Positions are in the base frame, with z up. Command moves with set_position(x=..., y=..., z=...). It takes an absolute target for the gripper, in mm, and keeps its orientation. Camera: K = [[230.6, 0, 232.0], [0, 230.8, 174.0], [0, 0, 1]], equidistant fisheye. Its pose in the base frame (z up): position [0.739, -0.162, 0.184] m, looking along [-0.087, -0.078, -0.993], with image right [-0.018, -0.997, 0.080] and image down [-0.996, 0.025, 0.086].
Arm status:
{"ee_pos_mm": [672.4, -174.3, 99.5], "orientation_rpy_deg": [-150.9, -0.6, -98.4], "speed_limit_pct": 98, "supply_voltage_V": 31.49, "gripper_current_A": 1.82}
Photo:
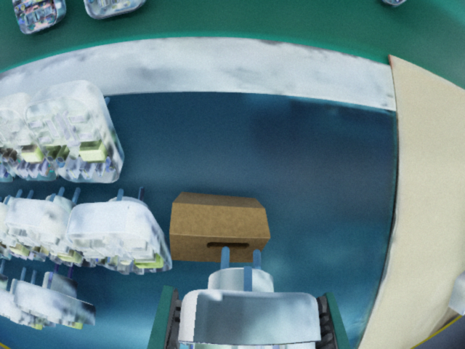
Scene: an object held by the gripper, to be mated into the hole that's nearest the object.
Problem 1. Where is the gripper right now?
[672.4, -174.3, 99.5]

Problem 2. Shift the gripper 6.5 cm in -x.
set_position(x=607.4, y=-174.3, z=99.5)
